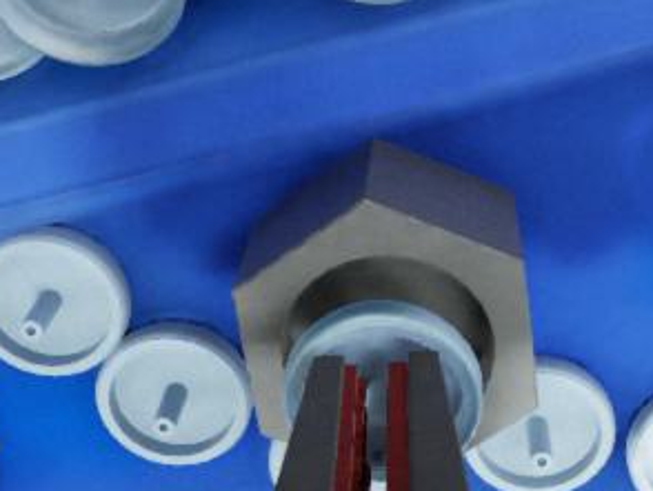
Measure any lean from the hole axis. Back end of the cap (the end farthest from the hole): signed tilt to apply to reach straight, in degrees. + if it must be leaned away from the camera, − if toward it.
-3°

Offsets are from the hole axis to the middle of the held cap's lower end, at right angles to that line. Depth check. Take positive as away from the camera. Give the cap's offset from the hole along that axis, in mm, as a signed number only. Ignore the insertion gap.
-2.9
